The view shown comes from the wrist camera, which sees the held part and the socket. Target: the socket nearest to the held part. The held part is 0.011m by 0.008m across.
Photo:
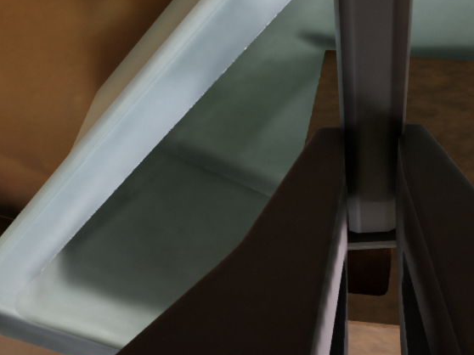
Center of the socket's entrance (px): (348, 265)
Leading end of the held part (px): (360, 223)
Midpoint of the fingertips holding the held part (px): (370, 166)
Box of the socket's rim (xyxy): [301, 236, 393, 296]
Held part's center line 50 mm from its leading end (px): (356, 11)
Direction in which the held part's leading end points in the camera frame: [0.00, 0.50, 0.86]
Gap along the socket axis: 14.3 mm
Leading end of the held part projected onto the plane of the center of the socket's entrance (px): (361, 285)

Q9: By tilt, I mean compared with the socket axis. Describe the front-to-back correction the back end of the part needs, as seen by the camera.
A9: Leaning away from the camera

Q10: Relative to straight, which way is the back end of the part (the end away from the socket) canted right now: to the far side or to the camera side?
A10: Camera side

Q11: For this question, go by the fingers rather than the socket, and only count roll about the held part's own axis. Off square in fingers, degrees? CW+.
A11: -2°

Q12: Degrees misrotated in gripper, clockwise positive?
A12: -2°

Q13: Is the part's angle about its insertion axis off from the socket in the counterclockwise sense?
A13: Yes.

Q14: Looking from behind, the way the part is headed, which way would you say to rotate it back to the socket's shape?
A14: Clockwise.

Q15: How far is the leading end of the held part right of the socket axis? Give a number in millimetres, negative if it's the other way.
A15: 1.8

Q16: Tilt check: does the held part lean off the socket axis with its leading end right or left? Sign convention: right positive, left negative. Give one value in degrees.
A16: 0

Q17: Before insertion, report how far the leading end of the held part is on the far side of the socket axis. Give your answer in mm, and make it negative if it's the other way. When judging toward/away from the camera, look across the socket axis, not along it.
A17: -3.5

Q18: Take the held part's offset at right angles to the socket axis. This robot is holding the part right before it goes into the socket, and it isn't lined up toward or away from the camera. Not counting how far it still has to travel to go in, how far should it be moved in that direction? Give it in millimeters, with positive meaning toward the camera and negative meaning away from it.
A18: -3.5 mm
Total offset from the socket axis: 4.0 mm
